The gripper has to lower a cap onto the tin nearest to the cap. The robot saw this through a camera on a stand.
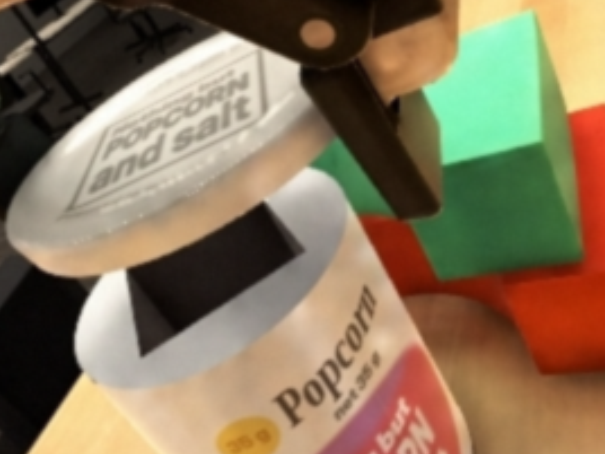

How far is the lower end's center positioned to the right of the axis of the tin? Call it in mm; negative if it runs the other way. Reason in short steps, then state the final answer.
Lower end at (191, 139), tin at (202, 260)
Gap along the axis ≈ 31.0 mm
Pushed straight on, it lands at (263, 249)
Its miss has a component of 55.8 px to the right
Scale that way ≈ 4.3 px/mm
Offset = 55.8 / 4.3 = 13.0 mm
So: +13.0
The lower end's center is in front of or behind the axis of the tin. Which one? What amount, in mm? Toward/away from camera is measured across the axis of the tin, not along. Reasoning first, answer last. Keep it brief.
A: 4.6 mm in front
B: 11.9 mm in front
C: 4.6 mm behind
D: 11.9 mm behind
Lower end at (191, 139), tin at (202, 260)
Gap along the axis ≈ 31.0 mm
Pushed straight on, it lands at (263, 249)
Its miss has a component of 25.6 px toward the viewer
Scale that way ≈ 2.15 px/mm
Offset = 25.6 / 2.15 = 11.9 mm
So: B
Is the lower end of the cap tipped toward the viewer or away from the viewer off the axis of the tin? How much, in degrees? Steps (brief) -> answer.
If it were straight, the cap would be seen about 71° from end-on
It's seen about 70° from end-on
Its upper end leans 71 - 70 = 1° toward the viewer, so its lower end points away from the viewer
So: away, 1 degree
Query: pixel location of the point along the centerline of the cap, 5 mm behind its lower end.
(178, 118)
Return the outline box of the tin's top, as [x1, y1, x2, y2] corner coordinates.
[74, 164, 347, 389]
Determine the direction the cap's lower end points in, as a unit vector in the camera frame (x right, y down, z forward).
[0.48, 0.76, 0.44]
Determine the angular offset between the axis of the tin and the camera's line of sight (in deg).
61 degrees
